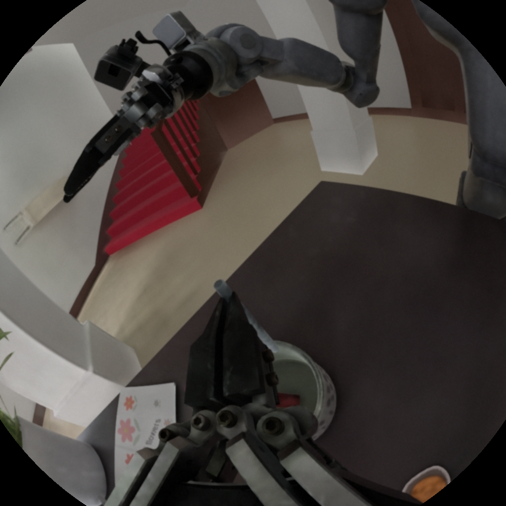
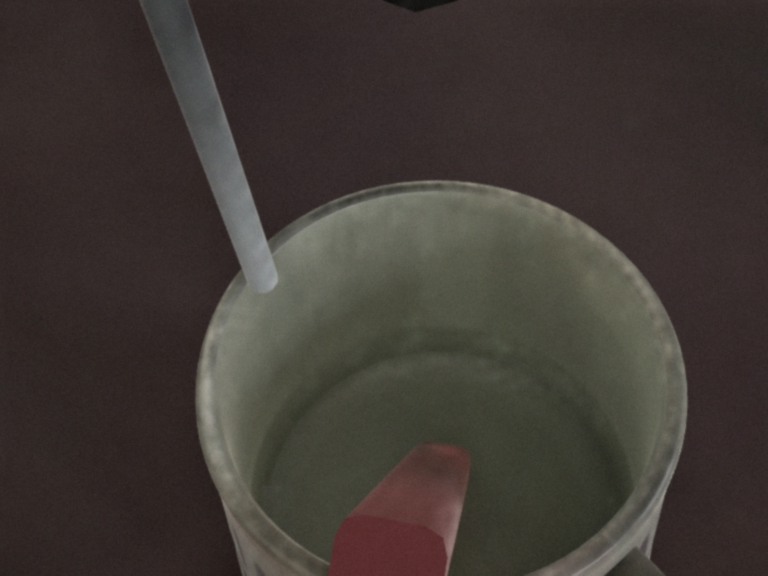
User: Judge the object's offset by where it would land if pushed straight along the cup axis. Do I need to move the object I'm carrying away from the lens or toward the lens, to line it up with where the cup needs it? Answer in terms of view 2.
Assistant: I need to move it toward the lens.
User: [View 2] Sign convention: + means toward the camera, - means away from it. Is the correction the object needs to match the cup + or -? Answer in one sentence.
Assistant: The correction is +.
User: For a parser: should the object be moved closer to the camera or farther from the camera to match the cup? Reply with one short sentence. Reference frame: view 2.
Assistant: It should be moved closer to the camera.
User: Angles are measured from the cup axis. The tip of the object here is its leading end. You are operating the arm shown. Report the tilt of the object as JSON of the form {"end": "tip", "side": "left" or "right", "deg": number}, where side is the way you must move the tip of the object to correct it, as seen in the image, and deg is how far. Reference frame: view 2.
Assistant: {"end": "tip", "side": "left", "deg": 2}
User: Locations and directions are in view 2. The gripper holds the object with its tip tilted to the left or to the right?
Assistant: The tip is tilted to the right.
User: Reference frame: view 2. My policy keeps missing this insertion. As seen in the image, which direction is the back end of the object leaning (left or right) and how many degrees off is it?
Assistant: Left, 2 degrees
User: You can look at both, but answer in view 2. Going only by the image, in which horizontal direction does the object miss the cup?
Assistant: Leftward
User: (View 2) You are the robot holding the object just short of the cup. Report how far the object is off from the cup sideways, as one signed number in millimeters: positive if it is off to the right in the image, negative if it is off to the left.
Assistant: -32 mm
